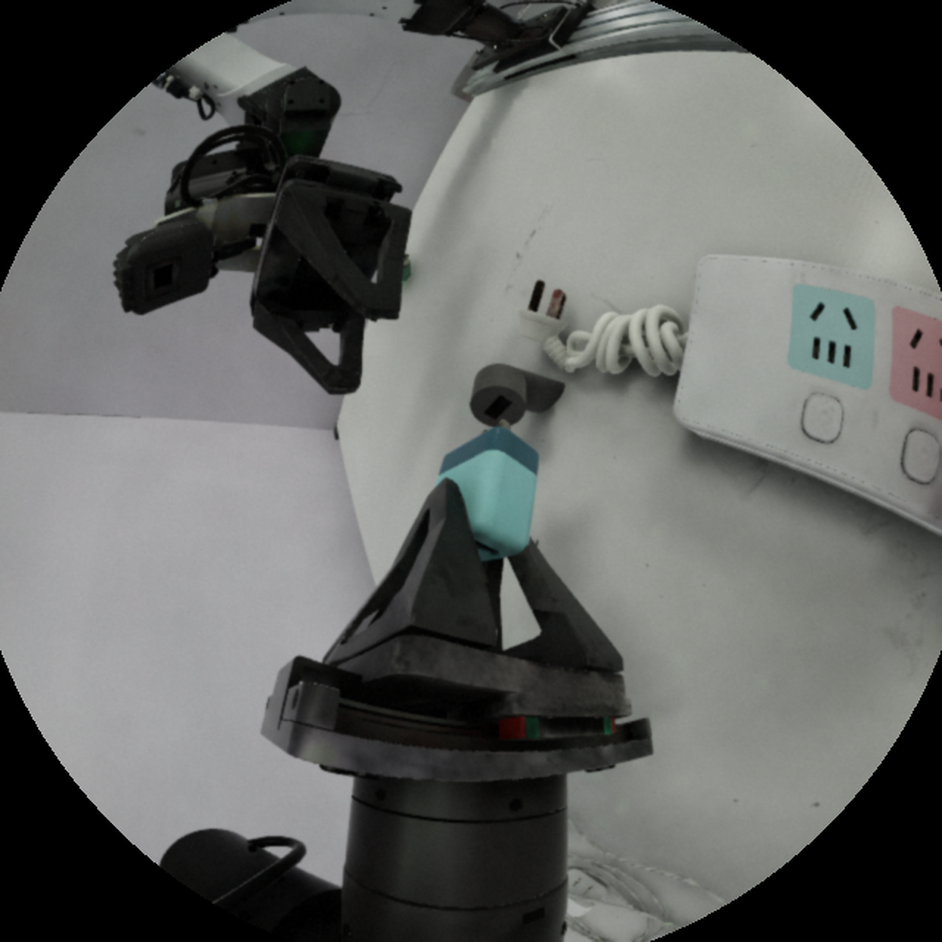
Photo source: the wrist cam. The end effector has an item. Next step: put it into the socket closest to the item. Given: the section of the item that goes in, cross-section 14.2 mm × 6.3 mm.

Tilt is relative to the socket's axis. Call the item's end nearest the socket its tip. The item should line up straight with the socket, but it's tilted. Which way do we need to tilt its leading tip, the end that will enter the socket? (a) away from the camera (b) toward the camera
a
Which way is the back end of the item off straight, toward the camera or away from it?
Away from the camera, by 6°.
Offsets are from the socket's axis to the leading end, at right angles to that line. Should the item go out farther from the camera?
Yes
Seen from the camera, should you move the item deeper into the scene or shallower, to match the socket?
Deeper
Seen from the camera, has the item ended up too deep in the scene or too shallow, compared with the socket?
Too shallow
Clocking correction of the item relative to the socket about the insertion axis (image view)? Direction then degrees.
CCW 9 deg
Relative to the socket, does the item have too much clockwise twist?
Yes.
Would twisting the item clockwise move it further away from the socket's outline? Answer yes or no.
Yes
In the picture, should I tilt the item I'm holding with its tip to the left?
Yes
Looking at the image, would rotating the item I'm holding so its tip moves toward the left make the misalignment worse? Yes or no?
No
